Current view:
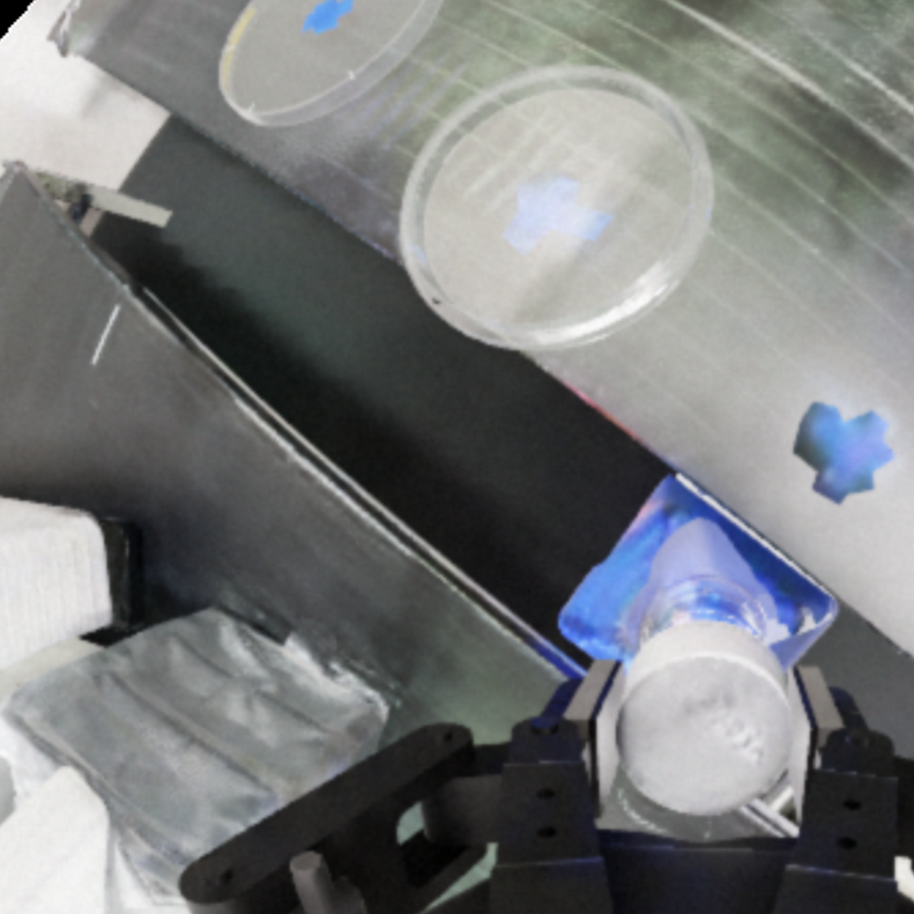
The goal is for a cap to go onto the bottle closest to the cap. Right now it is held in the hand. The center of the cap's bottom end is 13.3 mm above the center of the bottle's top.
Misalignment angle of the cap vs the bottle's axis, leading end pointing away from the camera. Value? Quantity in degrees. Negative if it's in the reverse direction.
-1

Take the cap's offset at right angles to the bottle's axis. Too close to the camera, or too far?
Too far.

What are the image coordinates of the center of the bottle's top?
[706, 668]

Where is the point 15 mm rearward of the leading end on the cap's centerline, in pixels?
[705, 724]

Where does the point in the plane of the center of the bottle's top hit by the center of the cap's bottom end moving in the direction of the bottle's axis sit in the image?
[705, 679]

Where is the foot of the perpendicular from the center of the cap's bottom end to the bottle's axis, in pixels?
[706, 686]
